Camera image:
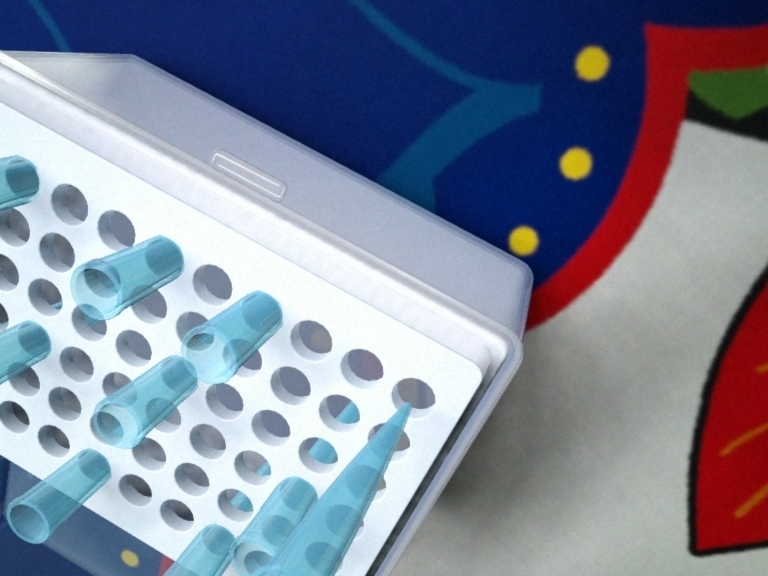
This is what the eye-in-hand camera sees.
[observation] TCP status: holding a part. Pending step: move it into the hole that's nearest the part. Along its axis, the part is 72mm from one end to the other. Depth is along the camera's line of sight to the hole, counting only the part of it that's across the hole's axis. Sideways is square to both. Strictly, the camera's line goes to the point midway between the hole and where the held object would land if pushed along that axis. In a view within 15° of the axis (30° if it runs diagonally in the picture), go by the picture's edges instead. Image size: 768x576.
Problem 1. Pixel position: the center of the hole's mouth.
[413, 398]
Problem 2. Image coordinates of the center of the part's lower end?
[408, 406]
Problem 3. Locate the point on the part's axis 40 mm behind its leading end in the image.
[324, 536]
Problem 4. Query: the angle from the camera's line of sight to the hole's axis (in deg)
30°
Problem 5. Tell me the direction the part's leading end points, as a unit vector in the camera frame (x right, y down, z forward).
[0.29, -0.24, 0.93]
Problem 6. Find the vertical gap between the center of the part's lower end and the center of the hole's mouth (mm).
2.4 mm
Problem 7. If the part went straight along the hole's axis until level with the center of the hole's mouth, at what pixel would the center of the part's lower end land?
[411, 399]
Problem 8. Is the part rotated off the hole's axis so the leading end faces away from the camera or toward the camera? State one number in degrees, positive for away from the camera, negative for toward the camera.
3
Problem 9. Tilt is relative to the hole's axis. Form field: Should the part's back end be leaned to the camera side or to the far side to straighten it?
The back end should be leaned 3° to the far side.
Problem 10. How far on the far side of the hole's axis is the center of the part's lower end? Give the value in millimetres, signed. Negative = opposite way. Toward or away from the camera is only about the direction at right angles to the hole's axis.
0.4
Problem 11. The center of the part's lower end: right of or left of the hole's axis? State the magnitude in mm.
Left, 0.2 mm
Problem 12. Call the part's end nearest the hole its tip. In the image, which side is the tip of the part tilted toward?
Right
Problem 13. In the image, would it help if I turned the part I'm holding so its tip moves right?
No
